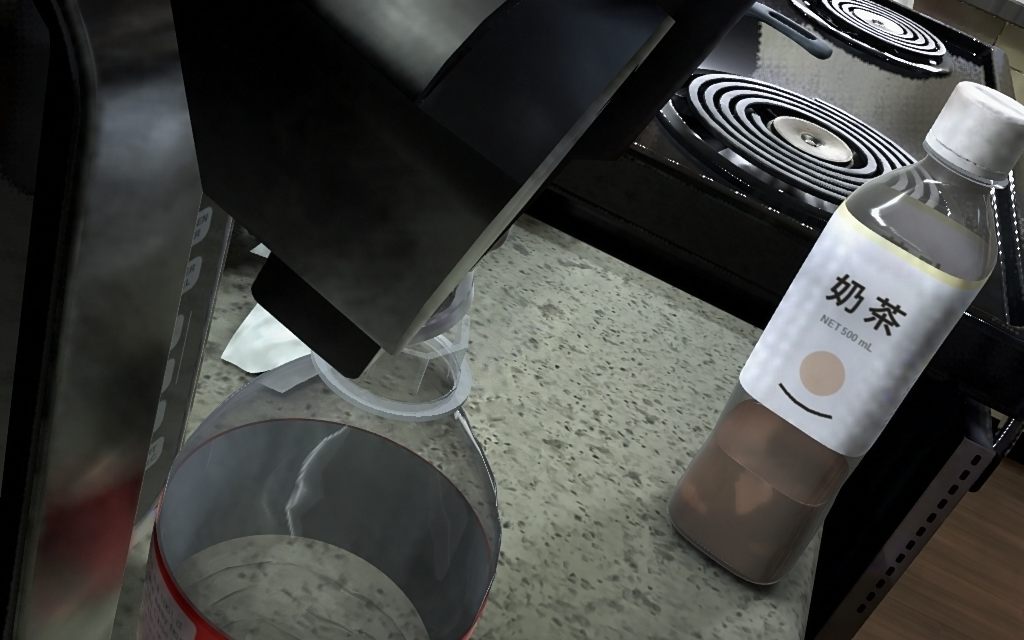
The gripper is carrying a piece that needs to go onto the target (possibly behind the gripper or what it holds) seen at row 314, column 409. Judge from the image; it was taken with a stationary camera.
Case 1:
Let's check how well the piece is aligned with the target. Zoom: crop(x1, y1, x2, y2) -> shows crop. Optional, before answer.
crop(250, 130, 550, 430)
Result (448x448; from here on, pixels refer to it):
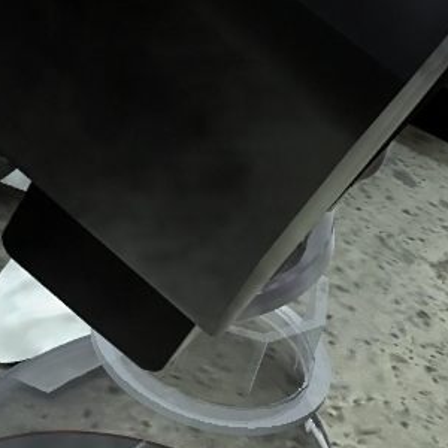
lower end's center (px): [206, 240]
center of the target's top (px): [238, 276]
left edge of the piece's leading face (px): [82, 225]
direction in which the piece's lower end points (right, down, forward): [-0.03, 0.73, 0.68]
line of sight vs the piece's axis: 49°
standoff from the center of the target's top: 5.9 mm
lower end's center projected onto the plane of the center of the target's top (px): [192, 282]
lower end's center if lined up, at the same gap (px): [252, 235]
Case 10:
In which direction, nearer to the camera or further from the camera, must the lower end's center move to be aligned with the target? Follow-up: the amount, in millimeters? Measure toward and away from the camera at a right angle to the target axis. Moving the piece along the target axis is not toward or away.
further, 4.2 mm
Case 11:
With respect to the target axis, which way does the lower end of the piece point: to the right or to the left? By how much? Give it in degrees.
right, 16°
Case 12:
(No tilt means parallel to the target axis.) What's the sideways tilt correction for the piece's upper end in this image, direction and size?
Right, 16°
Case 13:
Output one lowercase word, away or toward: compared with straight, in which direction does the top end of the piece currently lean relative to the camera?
toward
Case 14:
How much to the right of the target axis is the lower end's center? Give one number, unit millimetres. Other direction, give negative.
-4.6
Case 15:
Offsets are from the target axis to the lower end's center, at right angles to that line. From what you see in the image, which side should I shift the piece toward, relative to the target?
The right
